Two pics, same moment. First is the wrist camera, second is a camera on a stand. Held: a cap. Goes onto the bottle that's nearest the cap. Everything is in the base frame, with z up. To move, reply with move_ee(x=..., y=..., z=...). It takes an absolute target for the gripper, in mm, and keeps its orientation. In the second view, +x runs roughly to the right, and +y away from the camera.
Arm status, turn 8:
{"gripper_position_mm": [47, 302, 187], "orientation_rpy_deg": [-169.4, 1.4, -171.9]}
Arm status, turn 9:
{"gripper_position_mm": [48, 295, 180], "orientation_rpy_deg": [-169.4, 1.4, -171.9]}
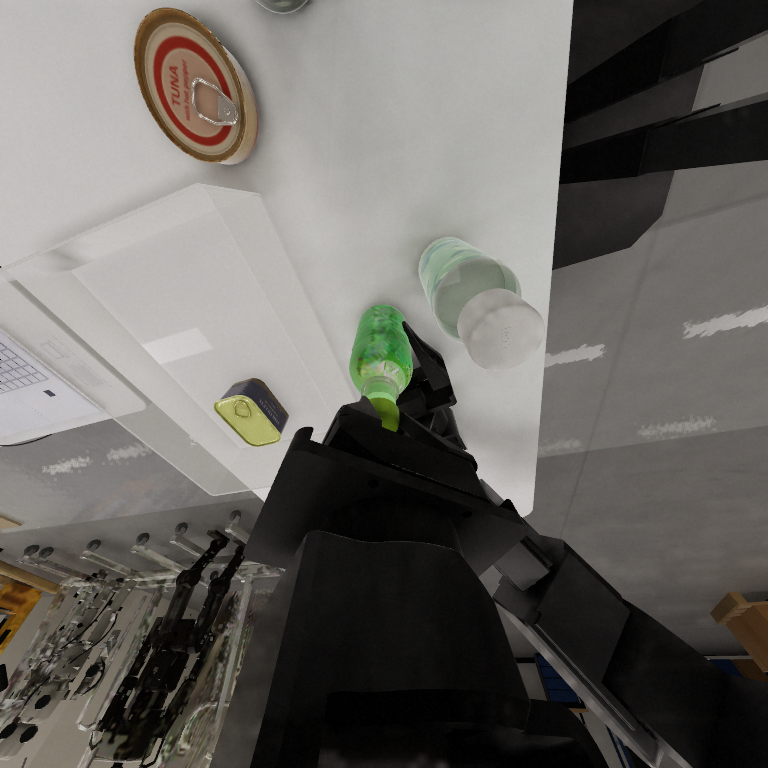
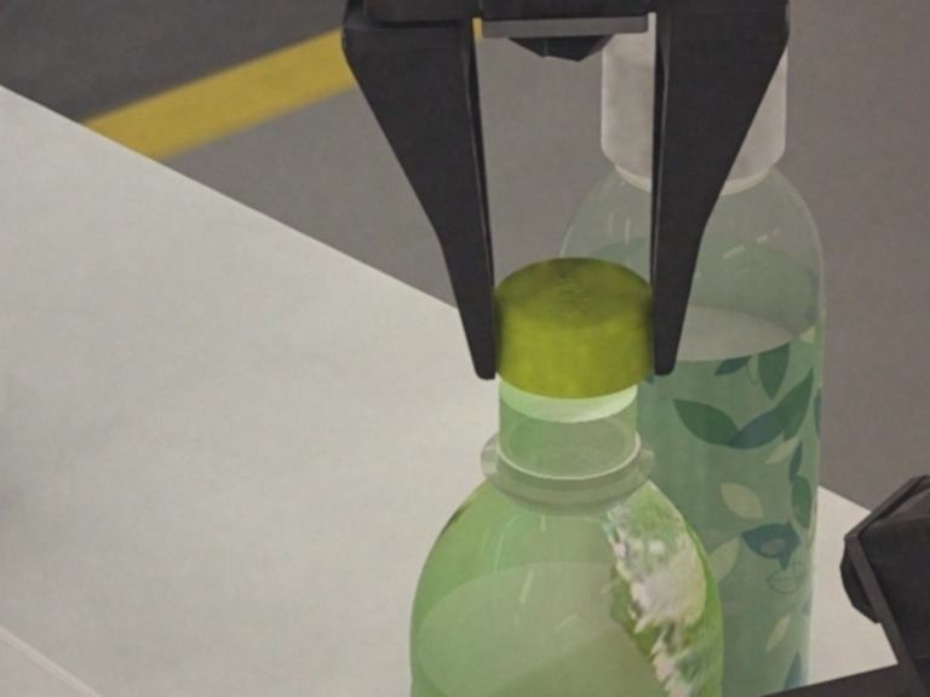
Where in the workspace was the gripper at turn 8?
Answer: [47, 302, 187]
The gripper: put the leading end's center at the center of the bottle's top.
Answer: move_ee(x=47, y=297, z=173)
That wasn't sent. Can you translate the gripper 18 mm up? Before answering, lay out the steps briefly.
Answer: Now at [48, 295, 180]
Move by [0, 0, 18]
x: 48 + 0 = 48
y: 295 + 0 = 295
z: 180 + 18 = 198
Answer: move_ee(x=48, y=295, z=198)
